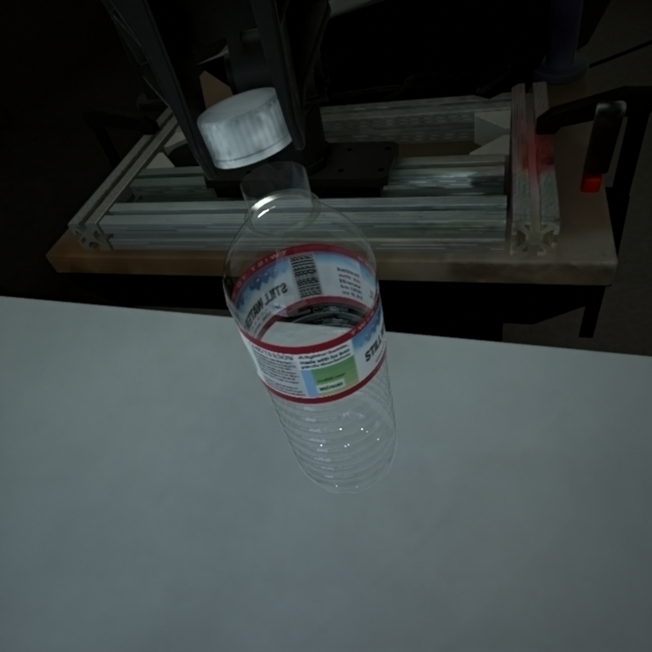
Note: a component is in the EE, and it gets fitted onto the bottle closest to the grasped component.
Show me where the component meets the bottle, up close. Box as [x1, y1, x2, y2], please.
[140, 50, 370, 280]
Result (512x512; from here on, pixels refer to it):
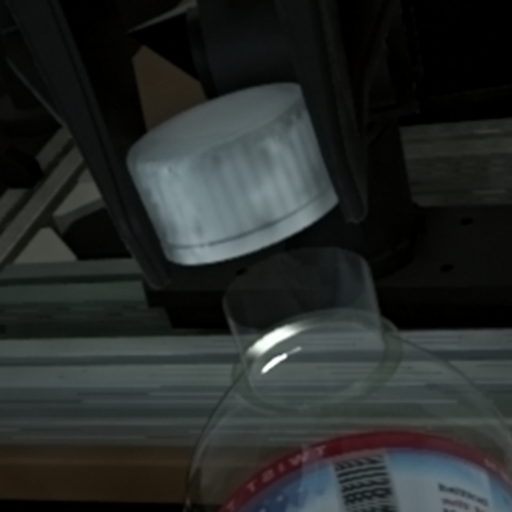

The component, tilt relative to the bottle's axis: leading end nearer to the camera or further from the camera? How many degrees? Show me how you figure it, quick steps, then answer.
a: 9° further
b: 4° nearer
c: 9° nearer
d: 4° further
If it were straight, the component would be seen about 64° from end-on
It's seen about 73° from end-on
Its tail end leans 73 - 64 = 9° further from the camera, so its leading end points nearer to the camera
Answer: c

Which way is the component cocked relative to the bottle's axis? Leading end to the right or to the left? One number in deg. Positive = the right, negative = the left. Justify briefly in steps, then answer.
Leading end at [253, 217]
10 mm back along its center line: [227, 150]
If it were straight, that would be at [235, 152]
The difference has a component of 6.9 px to the left
At about 7.04 px/mm, that's 6.9 / 7.04 = 1.0 mm
Its tail end leans asin(1.0 / 10) = 6° that way, so its leading end points to the right
Answer: 6

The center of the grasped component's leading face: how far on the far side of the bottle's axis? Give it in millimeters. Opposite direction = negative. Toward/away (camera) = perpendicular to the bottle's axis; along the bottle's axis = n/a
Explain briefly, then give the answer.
Leading end at [253, 217], bottle at [315, 356]
Gap along the axis ≈ 29.9 mm
Pushed straight on, it lands at [302, 382]
Its miss has a component of 22.0 px nearer to the camera
Scale that way ≈ 3.33 px/mm
Offset = 22.0 / 3.33 = 6.6 mm
Answer: -6.6

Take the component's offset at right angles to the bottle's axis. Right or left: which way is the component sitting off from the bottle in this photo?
left

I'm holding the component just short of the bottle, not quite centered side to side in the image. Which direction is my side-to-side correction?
Rightward.
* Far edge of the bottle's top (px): [302, 311]
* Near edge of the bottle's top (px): [330, 405]
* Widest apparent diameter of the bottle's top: 175 px
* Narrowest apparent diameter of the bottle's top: 96 px
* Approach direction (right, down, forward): [0.17, 0.68, 0.71]
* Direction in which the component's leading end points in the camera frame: [0.30, 0.75, 0.59]
